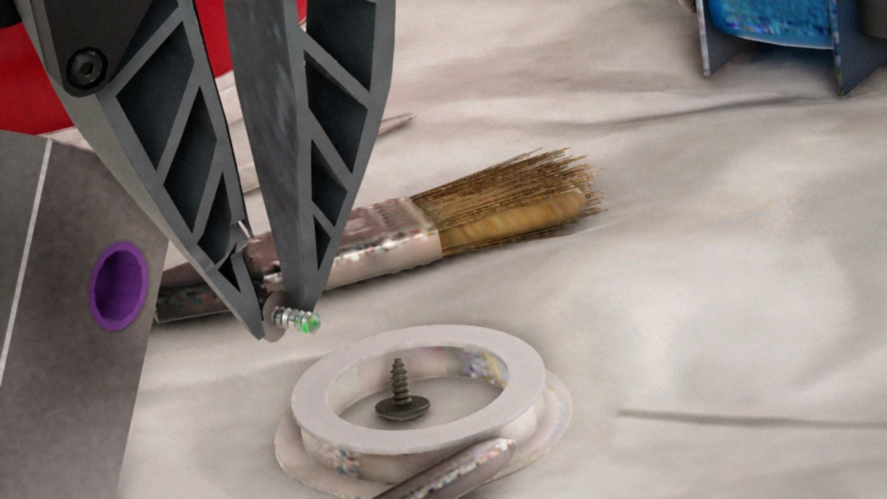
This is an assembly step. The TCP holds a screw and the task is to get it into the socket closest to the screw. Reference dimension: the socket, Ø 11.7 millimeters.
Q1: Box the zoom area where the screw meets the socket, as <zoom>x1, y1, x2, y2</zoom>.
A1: <zoom>100, 140, 430, 470</zoom>
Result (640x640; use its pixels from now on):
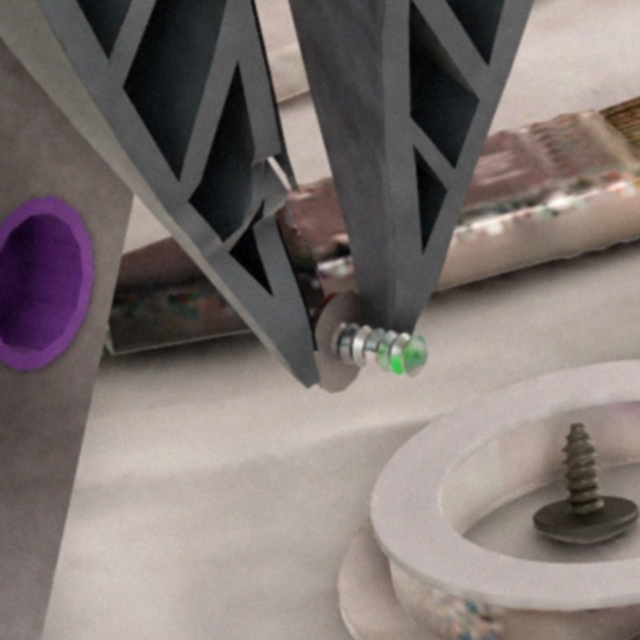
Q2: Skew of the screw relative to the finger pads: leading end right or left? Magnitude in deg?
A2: 31° left
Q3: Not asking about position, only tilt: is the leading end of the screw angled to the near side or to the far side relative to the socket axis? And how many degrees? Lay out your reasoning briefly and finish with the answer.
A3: Leading end at (318, 337)
10 mm back along its center line: (423, 358)
If it were straight, that would be at (419, 357)
The difference has a component of 4.9 px to the far side
At about 7.31 px/mm, that's 4.9 / 7.31 = 0.7 mm
Its tail end leans asin(0.7 / 10) = 4° that way, so its leading end points to the near side
Final answer: 4° to the near side
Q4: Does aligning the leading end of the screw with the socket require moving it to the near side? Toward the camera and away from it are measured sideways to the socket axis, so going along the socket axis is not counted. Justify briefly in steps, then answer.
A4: Leading end at (318, 337), socket at (36, 283)
Gap along the axis ≈ 24.8 mm
Pushed straight in, it lands at (77, 289)
Its miss has a component of 41.2 px to the far side
Scale that way ≈ 7.71 px/mm
Offset = 41.2 / 7.71 = 5.3 mm
Final answer: yes
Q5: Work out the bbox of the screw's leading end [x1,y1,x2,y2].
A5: [290, 288, 345, 385]
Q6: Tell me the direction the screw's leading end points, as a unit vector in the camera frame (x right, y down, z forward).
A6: [-0.86, -0.15, 0.49]
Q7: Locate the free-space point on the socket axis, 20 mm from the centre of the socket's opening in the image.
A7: (230, 321)
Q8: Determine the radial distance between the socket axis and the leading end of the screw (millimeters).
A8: 5.4
